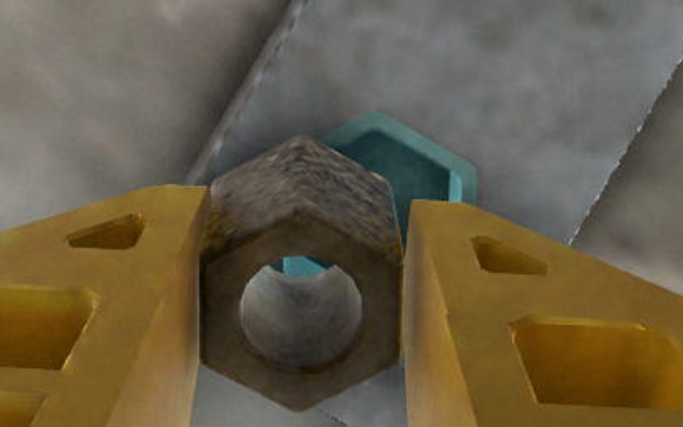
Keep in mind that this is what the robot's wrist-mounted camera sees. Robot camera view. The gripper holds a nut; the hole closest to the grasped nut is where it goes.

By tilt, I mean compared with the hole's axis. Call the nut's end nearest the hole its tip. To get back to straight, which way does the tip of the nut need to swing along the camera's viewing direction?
Away from the camera
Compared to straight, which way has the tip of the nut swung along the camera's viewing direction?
Toward the camera
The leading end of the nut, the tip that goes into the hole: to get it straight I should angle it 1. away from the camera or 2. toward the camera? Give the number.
1
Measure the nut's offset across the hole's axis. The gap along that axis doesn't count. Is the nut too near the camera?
Yes
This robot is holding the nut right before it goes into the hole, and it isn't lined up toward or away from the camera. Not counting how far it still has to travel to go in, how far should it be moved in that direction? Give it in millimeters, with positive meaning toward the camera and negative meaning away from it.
-3 mm
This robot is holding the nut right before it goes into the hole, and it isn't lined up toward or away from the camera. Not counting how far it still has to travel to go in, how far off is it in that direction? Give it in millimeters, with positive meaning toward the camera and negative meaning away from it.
+3 mm
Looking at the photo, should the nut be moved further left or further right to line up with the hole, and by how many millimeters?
Further right, 7 mm
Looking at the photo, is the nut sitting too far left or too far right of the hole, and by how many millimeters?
Too far left, 7 mm
